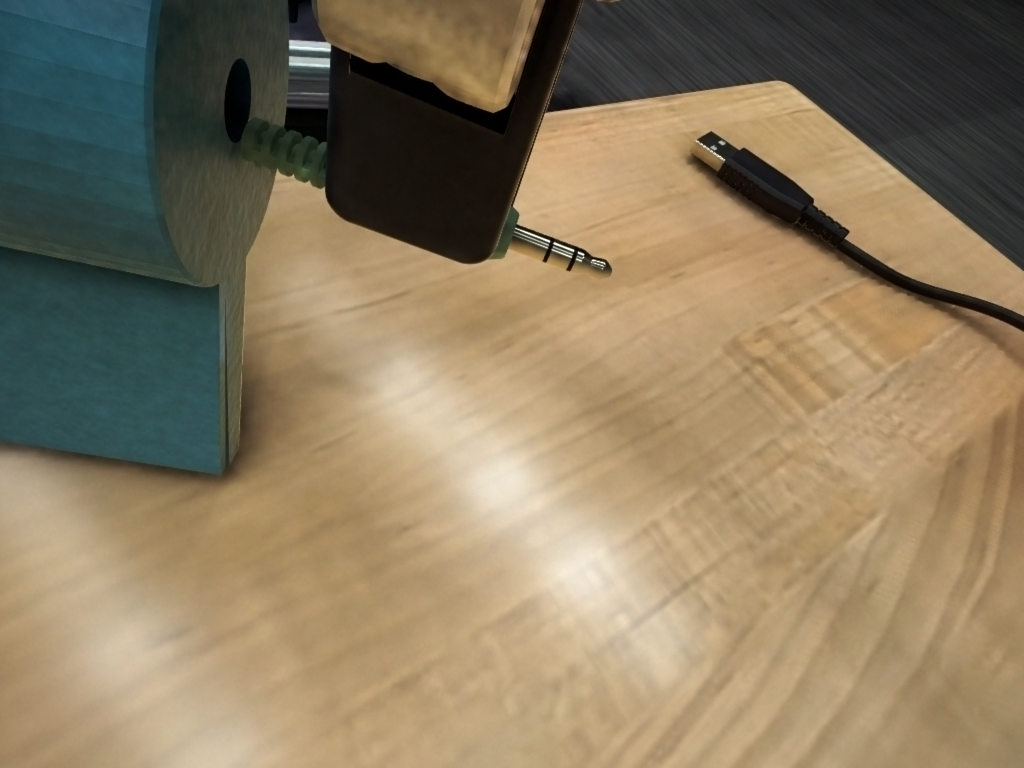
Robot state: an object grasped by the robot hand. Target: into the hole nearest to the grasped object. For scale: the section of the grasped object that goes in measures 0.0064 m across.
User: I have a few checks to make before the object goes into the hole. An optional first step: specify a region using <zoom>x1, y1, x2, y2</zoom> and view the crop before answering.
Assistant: <zoom>130, 20, 410, 300</zoom>
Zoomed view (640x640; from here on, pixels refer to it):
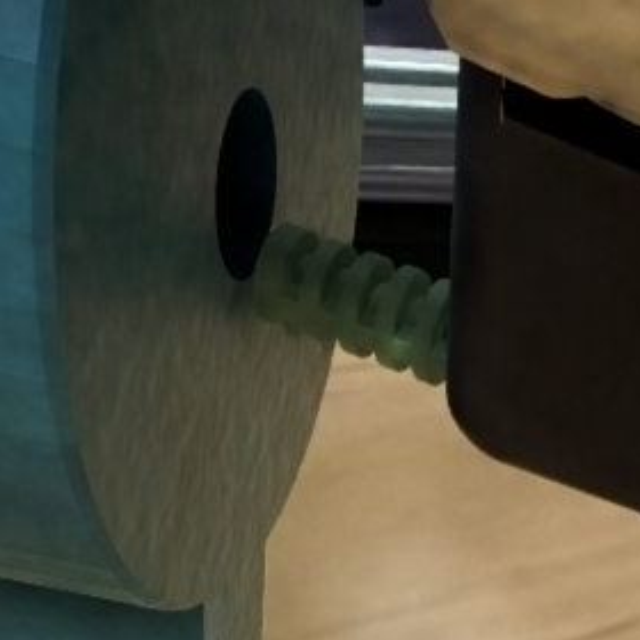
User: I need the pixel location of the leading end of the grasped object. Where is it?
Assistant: (275, 271)
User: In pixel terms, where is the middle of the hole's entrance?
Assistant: (247, 186)
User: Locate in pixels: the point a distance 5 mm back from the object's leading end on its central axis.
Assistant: (360, 303)
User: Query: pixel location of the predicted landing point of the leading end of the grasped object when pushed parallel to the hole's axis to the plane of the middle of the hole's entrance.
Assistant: (254, 266)
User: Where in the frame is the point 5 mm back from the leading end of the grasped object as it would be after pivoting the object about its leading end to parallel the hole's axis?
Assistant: (365, 293)
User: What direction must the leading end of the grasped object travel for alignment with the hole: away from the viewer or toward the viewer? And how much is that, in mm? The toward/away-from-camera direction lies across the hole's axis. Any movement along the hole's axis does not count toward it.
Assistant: Toward, 2.4 mm
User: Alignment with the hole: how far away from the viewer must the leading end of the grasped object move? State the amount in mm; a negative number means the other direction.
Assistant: -2.4
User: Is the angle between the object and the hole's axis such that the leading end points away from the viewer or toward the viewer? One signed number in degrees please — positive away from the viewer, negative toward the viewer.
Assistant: 6.3
